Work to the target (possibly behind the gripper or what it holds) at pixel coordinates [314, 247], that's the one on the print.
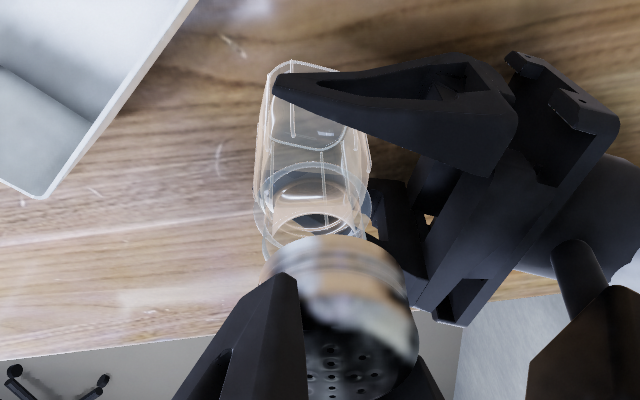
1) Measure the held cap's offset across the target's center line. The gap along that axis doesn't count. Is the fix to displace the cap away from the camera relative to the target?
Yes
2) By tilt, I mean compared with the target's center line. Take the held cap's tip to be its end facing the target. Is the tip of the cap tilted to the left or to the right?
The tip is tilted to the right.
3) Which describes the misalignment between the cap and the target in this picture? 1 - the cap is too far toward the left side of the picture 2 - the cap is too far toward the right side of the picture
2
